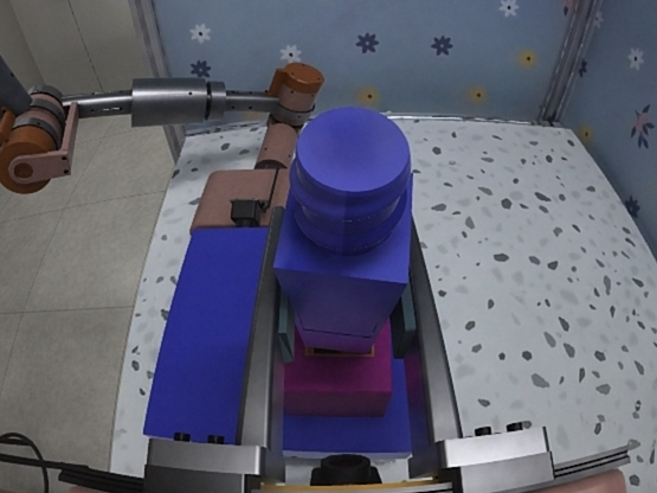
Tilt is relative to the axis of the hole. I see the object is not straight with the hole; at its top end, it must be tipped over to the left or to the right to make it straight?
It must be tipped to the left.
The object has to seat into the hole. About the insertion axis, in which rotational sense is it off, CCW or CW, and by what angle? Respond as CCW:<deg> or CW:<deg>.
CW:6
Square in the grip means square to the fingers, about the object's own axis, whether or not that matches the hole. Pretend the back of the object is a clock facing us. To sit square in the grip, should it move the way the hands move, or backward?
It should move backward, 8°.
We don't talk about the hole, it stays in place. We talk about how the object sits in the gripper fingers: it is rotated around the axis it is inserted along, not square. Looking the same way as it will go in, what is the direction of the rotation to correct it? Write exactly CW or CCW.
CCW
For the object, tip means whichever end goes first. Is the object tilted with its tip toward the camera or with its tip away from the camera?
It's tilted 14° with its tip away from the camera.
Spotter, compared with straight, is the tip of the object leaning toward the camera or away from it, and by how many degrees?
Away from the camera, 14°
